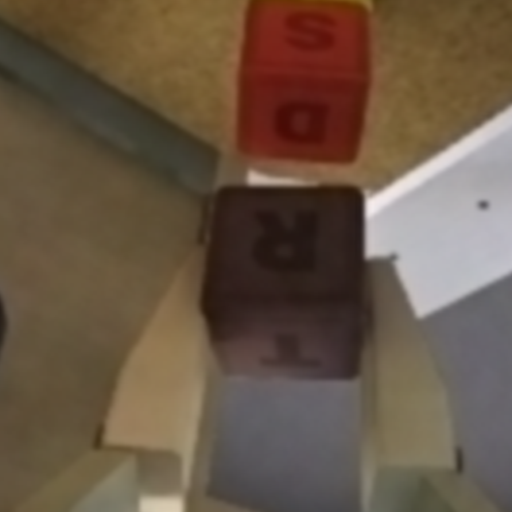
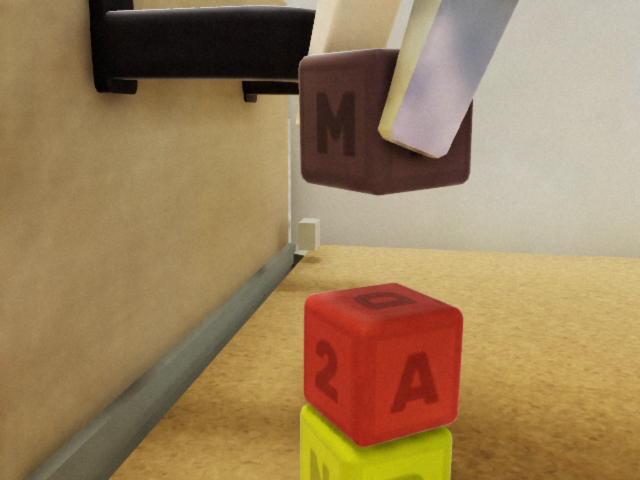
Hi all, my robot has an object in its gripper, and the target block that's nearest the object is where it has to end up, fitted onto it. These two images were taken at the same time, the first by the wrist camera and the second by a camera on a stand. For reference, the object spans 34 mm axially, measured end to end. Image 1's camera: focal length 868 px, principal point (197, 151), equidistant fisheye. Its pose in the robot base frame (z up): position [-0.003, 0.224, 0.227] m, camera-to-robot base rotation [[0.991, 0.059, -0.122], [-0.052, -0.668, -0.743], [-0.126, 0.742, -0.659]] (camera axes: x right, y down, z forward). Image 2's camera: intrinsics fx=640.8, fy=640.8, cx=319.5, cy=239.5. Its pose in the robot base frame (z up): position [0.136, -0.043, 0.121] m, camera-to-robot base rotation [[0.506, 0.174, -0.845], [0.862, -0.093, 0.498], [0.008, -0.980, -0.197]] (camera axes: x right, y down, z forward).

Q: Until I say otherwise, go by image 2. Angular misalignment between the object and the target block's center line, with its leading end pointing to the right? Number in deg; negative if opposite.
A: 1
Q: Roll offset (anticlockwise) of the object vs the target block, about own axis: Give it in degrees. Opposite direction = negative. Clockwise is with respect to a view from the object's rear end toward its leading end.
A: 7
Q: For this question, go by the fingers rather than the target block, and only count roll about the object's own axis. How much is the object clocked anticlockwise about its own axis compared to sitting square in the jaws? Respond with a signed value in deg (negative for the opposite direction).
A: 6
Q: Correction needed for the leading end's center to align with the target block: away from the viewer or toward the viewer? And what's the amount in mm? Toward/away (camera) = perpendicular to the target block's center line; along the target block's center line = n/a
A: 0 mm
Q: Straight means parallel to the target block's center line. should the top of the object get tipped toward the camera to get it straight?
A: no
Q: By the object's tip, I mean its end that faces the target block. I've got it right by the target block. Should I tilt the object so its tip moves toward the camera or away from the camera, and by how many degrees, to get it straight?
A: Tip toward the camera, 2°
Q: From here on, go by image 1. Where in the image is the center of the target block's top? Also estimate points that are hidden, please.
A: (300, 123)
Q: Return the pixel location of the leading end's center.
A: (292, 222)
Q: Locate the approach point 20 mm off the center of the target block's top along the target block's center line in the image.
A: (296, 182)
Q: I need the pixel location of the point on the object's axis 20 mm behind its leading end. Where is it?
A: (288, 295)
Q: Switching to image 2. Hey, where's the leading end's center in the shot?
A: (383, 184)
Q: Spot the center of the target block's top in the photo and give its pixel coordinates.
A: (381, 299)
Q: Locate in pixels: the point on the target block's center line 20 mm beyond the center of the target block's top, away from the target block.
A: (383, 229)
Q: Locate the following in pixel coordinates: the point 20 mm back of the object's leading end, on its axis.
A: (384, 109)
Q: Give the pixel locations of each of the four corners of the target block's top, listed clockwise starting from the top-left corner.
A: (304, 292), (396, 280), (464, 307), (363, 325)
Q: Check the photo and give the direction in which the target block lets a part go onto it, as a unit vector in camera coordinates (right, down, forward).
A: [-0.01, 0.98, 0.20]
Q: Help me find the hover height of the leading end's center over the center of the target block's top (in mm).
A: 32
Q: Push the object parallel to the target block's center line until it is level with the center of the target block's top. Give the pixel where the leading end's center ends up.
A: (380, 299)
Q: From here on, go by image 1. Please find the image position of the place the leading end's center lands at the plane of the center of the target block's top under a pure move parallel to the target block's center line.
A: (299, 124)
